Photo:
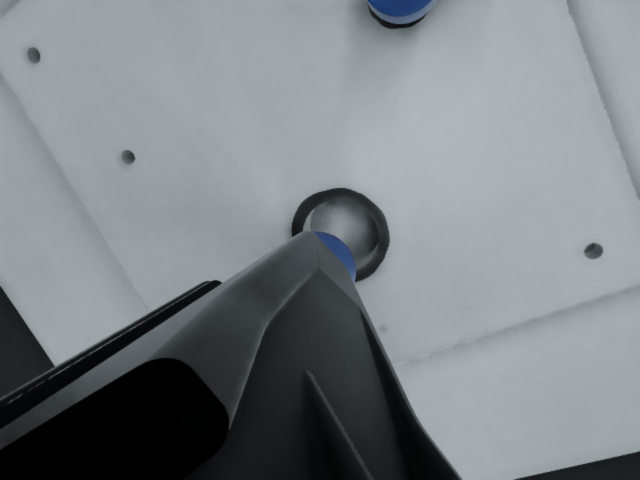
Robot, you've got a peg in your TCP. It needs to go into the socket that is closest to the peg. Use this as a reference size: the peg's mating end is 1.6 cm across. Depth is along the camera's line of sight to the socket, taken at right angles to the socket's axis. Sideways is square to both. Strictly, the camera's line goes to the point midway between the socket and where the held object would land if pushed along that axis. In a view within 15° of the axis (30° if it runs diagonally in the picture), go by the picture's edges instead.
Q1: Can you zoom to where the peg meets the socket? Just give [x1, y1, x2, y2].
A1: [240, 180, 440, 380]
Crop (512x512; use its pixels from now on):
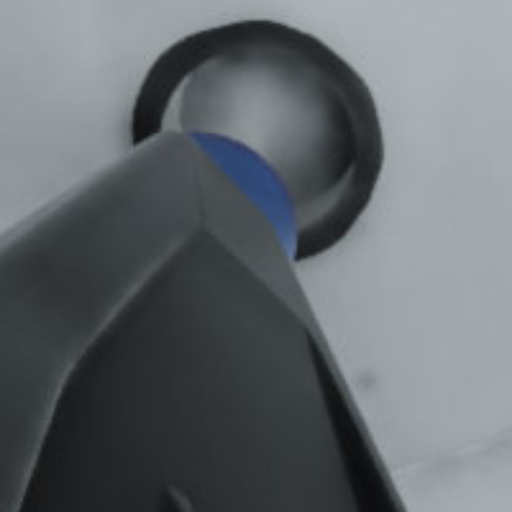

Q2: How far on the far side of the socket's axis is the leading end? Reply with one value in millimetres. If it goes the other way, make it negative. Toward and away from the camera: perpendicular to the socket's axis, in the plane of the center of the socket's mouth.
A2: 6

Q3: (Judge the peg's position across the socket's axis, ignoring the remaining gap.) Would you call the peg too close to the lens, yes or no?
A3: No

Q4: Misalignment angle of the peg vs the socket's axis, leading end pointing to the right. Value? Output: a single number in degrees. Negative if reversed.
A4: 2.8

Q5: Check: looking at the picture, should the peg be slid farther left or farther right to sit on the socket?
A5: Farther right

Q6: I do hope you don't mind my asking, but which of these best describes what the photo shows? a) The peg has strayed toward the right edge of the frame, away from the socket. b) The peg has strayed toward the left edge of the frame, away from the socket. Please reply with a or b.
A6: b

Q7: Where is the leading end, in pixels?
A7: [201, 225]

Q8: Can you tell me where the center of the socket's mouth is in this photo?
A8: [255, 146]

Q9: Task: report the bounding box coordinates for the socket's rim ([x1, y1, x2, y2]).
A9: [161, 50, 354, 238]

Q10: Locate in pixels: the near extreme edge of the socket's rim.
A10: [303, 62]

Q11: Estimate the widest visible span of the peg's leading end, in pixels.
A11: 195

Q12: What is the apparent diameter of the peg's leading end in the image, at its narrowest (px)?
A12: 181

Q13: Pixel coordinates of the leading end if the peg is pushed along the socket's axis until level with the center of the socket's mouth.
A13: [219, 194]
